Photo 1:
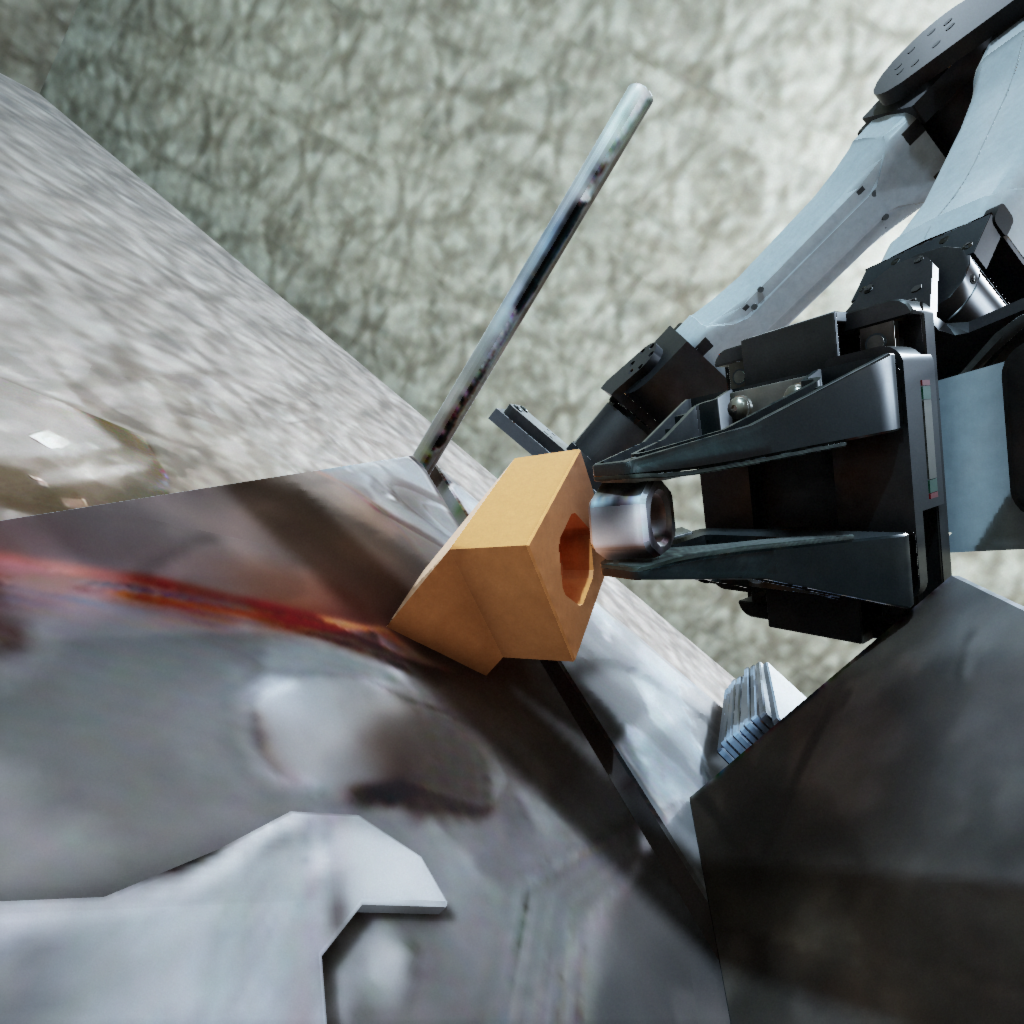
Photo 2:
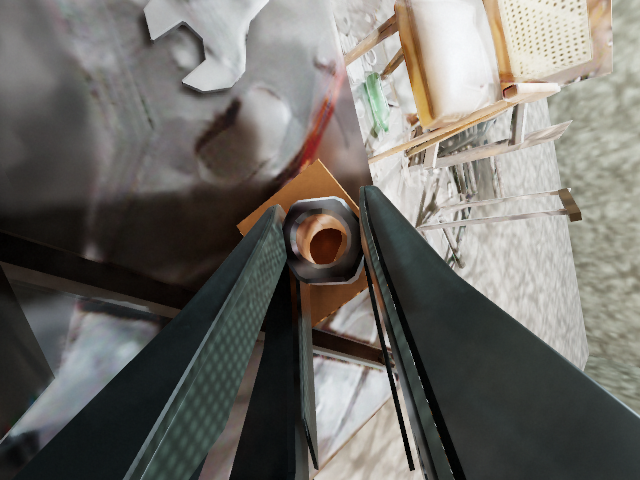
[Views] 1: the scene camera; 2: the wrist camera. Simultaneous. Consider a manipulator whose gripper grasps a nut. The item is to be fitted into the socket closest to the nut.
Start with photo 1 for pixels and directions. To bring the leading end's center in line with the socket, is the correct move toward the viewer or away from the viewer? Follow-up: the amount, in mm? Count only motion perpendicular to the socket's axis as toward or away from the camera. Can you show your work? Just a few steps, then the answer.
Photo 1: leading end at [605, 520], socket at [577, 559]
Photo 2: leading end at [331, 249], socket at [305, 239]
Let g be the gap along the axis, d the offset away from photo 1's camera, and s the offset downward in photo 1
s ≈ -9.9 mm
In photo 1 it looks 8.0 mm out along the axis: 0.93 g + 0.38 d + 0.01 s = 8.0
In photo 2 it looks -0.1 mm across the axis (down is positive): 0.93 d + 0.36 s = -0.1
Solving: g = 7.2 mm, d = 3.7 mm
Answer: toward, 3.7 mm

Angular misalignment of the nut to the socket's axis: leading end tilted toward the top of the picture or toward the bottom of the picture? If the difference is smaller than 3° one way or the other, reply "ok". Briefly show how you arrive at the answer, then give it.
Leading end at [605, 520]
10 mm back along its center line: [640, 518]
If it were straight, that would be at [641, 518]
The difference has a component of 0.6 px toward the bottom of the picture
At about 3.83 px/mm, that's 0.6 / 3.83 = 0.2 mm
Its back end leans asin(0.2 / 10) = 1° that way, so its leading end points toward the top of the picture
Answer: ok

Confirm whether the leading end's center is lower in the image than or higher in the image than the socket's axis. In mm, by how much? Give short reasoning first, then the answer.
Leading end at [605, 520], socket at [577, 559]
Gap along the axis ≈ 7.3 mm
Pushed straight in, it lands at [580, 522]
Its miss has a component of 36.1 px toward the top of the picture
Scale that way ≈ 3.65 px/mm
Offset = 36.1 / 3.65 = 9.9 mm
Answer: higher, 9.9 mm

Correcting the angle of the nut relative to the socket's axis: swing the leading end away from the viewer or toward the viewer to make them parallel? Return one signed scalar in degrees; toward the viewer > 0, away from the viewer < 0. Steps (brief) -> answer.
If it were straight, the nut would be seen about 71° from end-on
It's seen about 64° from end-on
Its back end leans 71 - 64 = 7° toward the viewer, so its leading end points away from the viewer
Answer: 7
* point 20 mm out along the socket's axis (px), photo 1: [651, 556]
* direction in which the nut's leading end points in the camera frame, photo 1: [-0.80, 0.07, 0.59]
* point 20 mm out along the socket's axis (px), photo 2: [285, 232]
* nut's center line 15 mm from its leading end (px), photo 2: [320, 237]
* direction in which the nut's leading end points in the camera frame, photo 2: [0.21, 0.22, 0.95]
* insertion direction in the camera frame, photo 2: [0.20, 0.09, 0.98]
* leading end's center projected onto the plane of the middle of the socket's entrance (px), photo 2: [334, 250]
